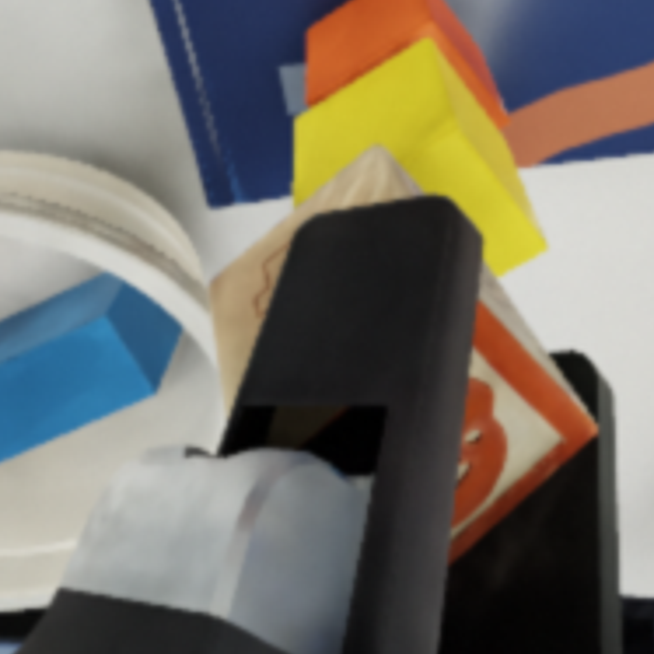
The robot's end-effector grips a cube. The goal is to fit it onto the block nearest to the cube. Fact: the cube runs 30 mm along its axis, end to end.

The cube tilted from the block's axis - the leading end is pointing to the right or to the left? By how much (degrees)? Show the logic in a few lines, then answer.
Leading end at x=353, y=270
10 mm back along its center line: x=374, y=322
If it were straight, that would be at x=356, y=330
The difference has a component of 18.8 px to the right
At about 7.8 px/mm, that's 18.8 / 7.8 = 2.4 mm
Its back end leans asin(2.4 / 10) = 14° that way, so its leading end points to the left
Final answer: 14° left
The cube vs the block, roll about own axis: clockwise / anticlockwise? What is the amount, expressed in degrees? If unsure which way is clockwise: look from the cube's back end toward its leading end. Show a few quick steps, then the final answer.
Across its leading end, its midline runs from x=270, y=340 to x=434, y=201
Matched to the block, that would run from x=269, y=339 to x=434, y=202
So it's rolled about 1° anticlockwise
Final answer: 1° anticlockwise
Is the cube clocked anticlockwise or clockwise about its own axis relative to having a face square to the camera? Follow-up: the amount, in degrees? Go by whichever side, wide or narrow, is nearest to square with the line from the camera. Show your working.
Across its leading end, its midline runs from x=270, y=340 to x=434, y=201
Square to the camera, that would run from x=253, y=320 to x=446, y=223
So it's rolled about 18° anticlockwise
Final answer: 18° anticlockwise
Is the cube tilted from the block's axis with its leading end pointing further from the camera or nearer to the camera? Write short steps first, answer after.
If it were straight, the cube would be seen about 46° from end-on
It's seen about 43° from end-on
Its back end leans 46 - 43 = 3° nearer to the camera, so its leading end points further from the camera
Final answer: further
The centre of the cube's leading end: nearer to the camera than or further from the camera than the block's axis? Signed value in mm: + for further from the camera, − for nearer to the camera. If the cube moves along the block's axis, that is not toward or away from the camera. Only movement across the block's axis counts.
-5.8
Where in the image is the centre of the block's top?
x=424, y=241
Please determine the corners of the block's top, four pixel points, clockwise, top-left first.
x=288, y=231, x=459, y=130, x=552, y=252, x=394, y=339
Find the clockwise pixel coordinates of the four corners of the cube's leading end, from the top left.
x=200, y=284, x=376, y=136, x=484, y=258, x=332, y=390
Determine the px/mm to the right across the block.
6.4
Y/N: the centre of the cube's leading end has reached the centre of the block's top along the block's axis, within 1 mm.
no
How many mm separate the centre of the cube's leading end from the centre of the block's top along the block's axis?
9.2 mm
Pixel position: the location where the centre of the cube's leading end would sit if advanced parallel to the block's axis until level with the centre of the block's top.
x=350, y=223
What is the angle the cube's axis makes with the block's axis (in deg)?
14
